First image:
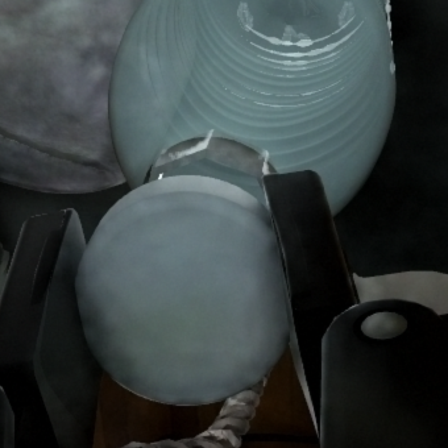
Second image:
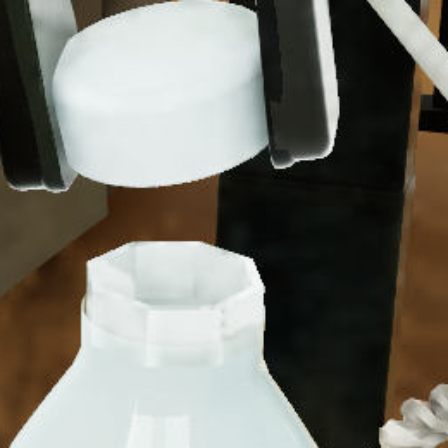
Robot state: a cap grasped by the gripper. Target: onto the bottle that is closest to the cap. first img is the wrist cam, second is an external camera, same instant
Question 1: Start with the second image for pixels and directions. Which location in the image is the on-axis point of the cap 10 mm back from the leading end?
(159, 60)

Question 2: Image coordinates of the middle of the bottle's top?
(173, 273)

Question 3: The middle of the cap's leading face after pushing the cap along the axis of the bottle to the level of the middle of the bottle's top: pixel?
(168, 277)

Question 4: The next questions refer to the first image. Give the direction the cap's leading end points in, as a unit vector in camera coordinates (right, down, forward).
[0.00, -0.24, 0.97]

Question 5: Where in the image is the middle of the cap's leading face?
(189, 276)

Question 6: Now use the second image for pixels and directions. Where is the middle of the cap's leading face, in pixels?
(172, 129)

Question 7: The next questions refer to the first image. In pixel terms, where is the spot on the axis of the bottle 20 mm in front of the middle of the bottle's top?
(189, 282)

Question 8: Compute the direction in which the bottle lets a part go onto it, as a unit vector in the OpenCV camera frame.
[0.13, -0.45, 0.89]

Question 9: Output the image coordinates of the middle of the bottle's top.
(209, 218)

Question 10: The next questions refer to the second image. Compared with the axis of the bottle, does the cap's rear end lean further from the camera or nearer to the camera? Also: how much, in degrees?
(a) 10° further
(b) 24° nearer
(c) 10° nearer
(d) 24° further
c

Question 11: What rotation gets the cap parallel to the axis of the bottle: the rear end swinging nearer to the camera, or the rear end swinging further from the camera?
further

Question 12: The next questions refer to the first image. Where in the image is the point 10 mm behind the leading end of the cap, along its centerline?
(186, 300)

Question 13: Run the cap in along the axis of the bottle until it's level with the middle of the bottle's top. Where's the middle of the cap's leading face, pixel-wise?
(211, 210)

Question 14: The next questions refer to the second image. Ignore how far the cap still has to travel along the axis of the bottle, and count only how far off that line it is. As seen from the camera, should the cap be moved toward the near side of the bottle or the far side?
far

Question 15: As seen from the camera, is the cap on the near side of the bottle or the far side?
near

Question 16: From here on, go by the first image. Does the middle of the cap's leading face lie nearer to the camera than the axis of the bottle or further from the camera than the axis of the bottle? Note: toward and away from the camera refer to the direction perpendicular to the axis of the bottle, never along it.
nearer
